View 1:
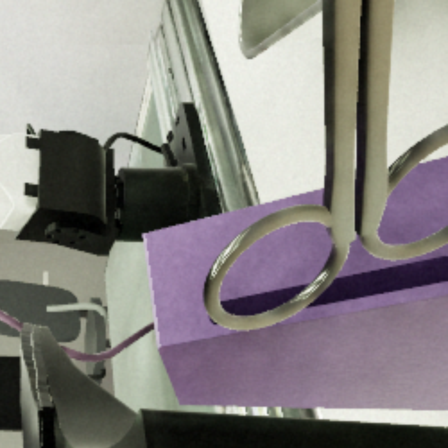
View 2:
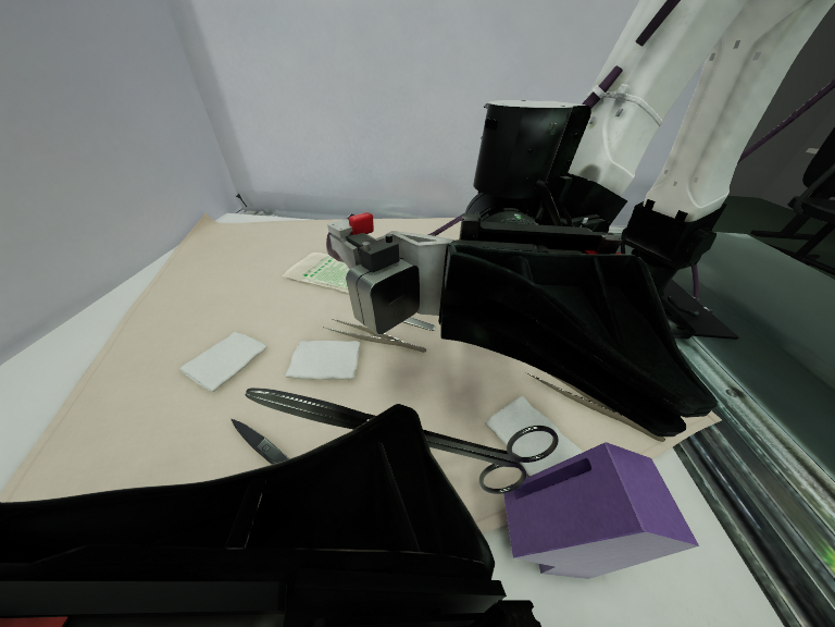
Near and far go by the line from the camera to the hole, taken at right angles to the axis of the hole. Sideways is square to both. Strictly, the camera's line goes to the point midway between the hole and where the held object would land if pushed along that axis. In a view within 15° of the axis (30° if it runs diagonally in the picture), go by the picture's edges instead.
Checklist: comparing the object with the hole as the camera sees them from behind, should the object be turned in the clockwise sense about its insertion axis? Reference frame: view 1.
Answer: Yes
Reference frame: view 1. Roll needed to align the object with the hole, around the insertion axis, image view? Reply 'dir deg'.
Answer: cw 18
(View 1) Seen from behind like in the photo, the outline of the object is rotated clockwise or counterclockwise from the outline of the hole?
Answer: counterclockwise
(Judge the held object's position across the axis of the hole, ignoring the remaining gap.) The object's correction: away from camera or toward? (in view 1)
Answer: Away from the camera.
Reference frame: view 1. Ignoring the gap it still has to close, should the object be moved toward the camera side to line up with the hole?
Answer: No
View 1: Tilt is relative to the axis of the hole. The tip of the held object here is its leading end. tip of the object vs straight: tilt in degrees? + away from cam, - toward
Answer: -2°
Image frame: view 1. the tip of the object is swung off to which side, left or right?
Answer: right
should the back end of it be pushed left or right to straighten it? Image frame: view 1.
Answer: right
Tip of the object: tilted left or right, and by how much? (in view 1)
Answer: Right by 3°
